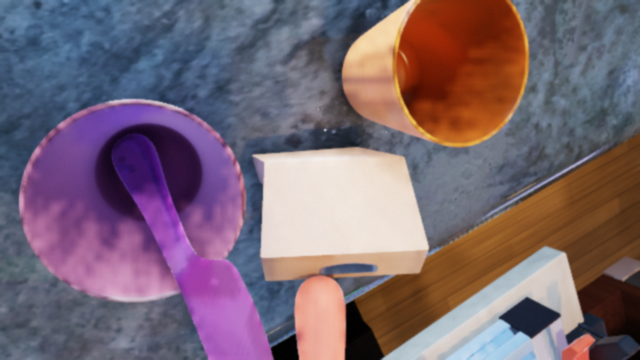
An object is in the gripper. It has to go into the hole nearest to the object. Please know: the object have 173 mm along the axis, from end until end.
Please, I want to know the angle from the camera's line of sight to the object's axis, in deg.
59°

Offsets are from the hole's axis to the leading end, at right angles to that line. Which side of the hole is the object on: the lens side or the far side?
the far side

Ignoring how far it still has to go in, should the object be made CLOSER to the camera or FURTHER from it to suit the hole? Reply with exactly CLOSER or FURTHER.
CLOSER

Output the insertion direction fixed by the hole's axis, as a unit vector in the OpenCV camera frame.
[-0.06, -0.75, 0.66]

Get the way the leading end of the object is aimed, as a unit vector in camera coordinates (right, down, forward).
[-0.04, -0.71, 0.70]

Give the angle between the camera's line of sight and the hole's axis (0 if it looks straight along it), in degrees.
61°

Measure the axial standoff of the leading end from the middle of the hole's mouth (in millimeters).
1.4 mm

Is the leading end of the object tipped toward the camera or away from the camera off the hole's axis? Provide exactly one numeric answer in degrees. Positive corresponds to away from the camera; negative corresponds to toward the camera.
3

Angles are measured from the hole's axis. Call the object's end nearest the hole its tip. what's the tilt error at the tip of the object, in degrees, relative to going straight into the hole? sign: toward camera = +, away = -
-3°

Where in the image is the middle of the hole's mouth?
[348, 268]

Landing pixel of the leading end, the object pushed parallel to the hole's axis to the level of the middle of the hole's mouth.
[319, 275]

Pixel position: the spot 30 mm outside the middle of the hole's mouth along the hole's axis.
[356, 333]

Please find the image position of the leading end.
[319, 278]

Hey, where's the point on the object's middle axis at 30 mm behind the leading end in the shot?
[322, 342]
